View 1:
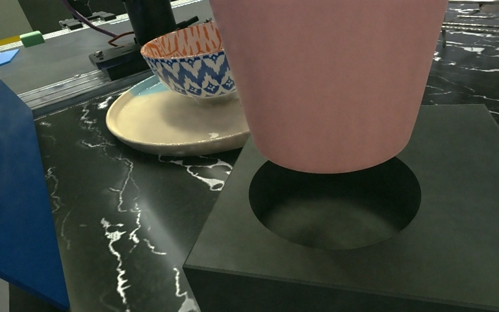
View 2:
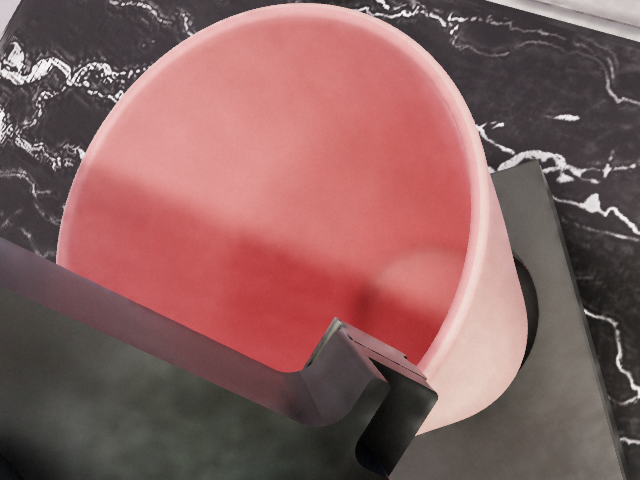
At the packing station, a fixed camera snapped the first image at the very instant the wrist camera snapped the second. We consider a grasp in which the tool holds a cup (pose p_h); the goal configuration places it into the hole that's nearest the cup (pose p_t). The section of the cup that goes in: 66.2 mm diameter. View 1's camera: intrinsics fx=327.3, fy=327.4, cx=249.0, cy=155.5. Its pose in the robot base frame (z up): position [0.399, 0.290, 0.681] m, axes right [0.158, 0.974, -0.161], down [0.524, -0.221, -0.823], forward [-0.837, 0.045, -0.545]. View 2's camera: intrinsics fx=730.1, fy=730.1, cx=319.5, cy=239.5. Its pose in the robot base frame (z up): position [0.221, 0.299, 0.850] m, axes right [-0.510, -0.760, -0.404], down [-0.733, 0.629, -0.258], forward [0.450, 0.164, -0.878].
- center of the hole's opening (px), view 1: [329, 184]
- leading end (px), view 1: [327, 129]
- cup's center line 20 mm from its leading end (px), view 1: [326, 82]
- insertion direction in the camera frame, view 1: [0.16, 0.82, 0.55]
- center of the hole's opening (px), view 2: [443, 312]
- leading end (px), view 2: [435, 329]
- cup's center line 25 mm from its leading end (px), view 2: [413, 317]
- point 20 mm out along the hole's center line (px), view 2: [427, 302]
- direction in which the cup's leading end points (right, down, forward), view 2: [0.40, 0.26, 0.88]
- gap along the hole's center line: 20.3 mm
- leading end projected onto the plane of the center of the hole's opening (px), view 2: [450, 338]
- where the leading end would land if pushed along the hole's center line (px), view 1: [329, 169]
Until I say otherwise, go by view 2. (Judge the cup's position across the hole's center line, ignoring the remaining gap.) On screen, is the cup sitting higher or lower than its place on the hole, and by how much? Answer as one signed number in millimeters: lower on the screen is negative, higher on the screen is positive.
-9.5 mm
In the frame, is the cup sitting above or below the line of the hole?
Below
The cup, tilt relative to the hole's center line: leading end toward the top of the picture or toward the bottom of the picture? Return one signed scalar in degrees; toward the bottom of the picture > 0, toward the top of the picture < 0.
0
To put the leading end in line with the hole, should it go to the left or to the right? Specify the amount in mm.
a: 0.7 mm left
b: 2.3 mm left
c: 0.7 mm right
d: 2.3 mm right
b
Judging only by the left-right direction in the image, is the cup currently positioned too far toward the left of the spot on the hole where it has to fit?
No
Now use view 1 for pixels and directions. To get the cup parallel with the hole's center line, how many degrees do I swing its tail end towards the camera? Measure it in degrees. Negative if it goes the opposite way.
0
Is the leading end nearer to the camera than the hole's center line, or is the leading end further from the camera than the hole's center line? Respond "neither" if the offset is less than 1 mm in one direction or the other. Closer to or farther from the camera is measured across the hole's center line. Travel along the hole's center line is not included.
further
